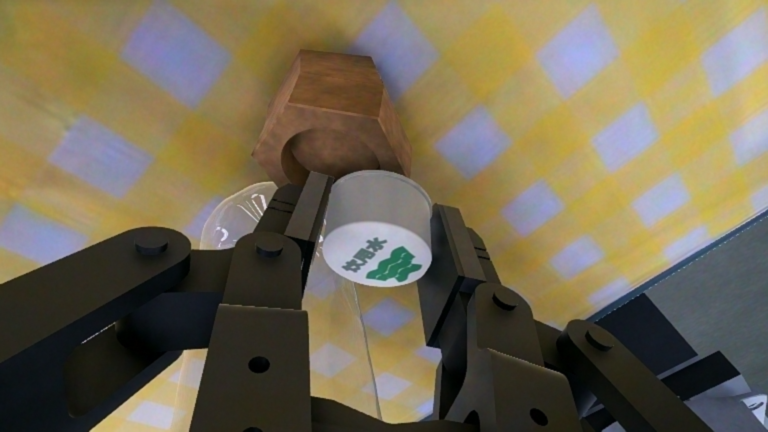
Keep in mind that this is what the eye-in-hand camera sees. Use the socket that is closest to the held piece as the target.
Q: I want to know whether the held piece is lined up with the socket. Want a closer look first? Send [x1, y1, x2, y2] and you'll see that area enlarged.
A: [250, 30, 630, 410]
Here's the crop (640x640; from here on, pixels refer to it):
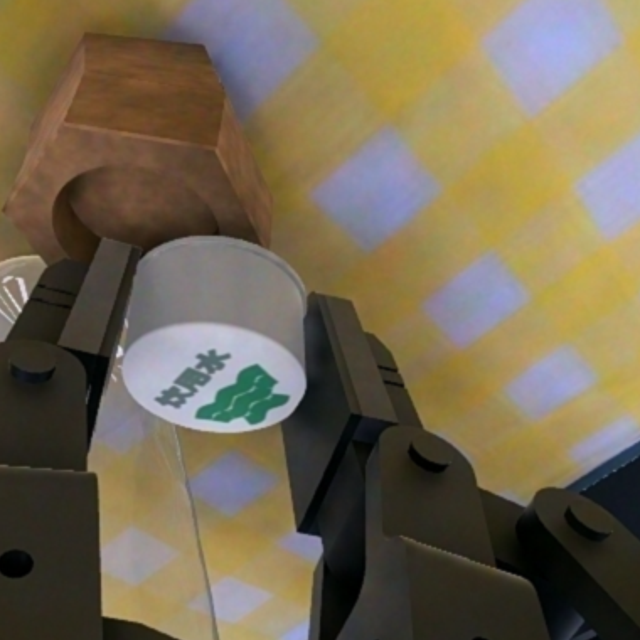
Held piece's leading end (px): x=217, y=299
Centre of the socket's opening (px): x=136, y=233
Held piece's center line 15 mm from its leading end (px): x=208, y=369
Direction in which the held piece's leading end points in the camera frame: [0.09, -0.77, 0.63]
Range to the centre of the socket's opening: 13.4 cm
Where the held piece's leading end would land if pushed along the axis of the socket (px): x=225, y=239
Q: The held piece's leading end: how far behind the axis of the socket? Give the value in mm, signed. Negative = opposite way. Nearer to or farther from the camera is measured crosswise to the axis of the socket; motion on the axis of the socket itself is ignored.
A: -3.2
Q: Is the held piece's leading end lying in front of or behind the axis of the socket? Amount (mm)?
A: In front, 3.2 mm
